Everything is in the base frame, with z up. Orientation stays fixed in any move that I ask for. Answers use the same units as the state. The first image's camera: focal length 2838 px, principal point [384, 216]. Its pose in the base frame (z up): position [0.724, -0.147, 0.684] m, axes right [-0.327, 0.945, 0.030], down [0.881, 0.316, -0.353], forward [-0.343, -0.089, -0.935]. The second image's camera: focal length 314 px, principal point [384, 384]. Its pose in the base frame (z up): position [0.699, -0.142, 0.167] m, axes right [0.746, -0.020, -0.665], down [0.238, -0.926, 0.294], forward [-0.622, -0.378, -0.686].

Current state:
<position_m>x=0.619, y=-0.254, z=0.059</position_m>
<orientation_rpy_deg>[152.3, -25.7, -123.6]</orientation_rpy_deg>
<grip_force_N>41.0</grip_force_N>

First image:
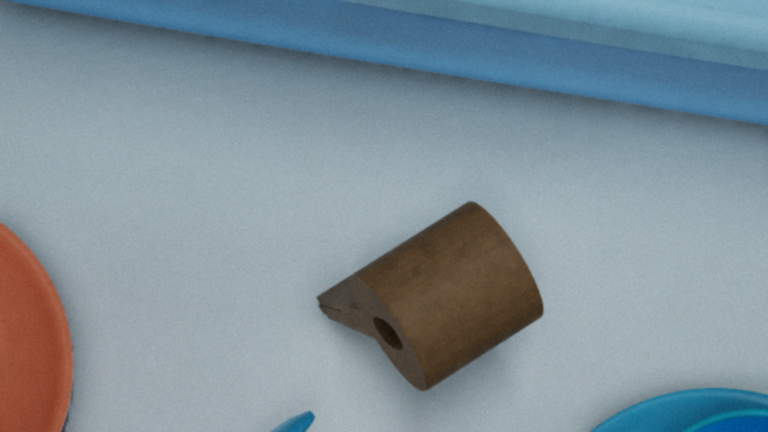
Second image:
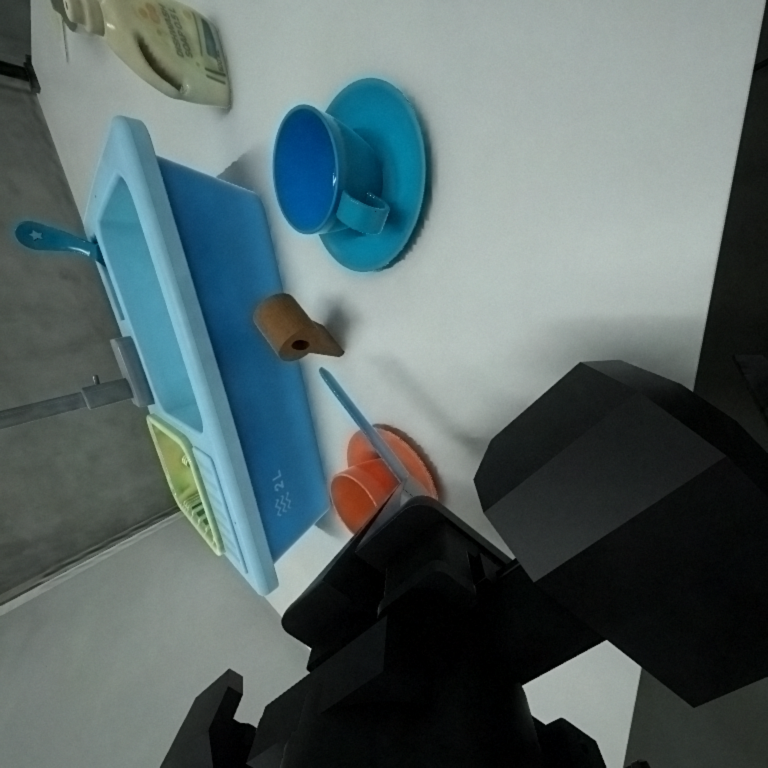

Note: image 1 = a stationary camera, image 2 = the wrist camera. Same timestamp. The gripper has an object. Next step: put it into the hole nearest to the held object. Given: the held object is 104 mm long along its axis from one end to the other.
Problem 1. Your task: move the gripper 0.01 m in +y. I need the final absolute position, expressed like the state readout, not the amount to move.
x=0.619, y=-0.244, z=0.059
